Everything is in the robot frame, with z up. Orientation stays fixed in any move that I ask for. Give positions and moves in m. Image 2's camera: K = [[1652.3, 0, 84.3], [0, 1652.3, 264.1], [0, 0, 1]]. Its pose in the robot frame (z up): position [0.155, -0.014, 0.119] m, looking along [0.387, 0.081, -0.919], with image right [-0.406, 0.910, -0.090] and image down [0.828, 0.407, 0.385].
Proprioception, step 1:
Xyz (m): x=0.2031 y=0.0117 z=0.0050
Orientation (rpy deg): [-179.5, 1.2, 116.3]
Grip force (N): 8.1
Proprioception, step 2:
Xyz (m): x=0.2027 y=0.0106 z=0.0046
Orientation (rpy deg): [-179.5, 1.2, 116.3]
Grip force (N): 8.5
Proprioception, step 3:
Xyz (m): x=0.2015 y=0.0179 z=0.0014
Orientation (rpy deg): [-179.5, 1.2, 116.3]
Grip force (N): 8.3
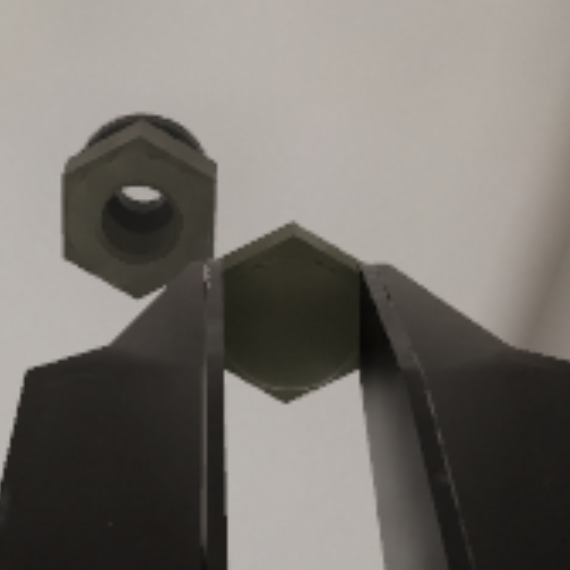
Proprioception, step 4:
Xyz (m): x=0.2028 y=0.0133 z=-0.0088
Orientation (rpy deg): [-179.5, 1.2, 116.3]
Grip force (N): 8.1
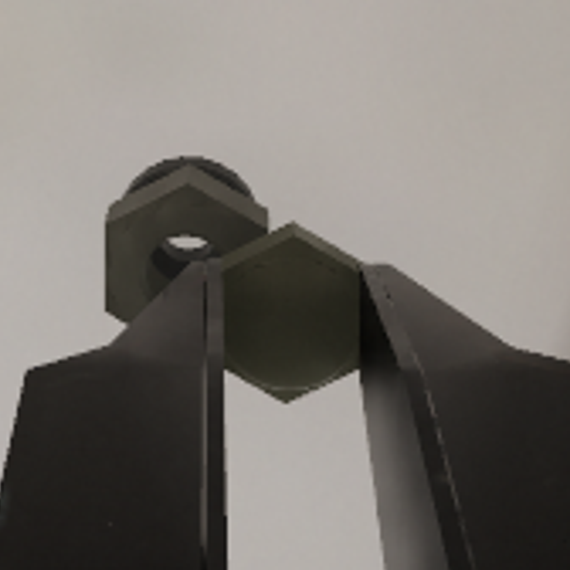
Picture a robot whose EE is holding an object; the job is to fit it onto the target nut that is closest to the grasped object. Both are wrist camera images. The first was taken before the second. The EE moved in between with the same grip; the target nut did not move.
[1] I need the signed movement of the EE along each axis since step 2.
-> x=0.0001 y=0.0027 z=-0.0134
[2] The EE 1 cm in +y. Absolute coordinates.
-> x=0.2028 y=0.0233 z=-0.0088
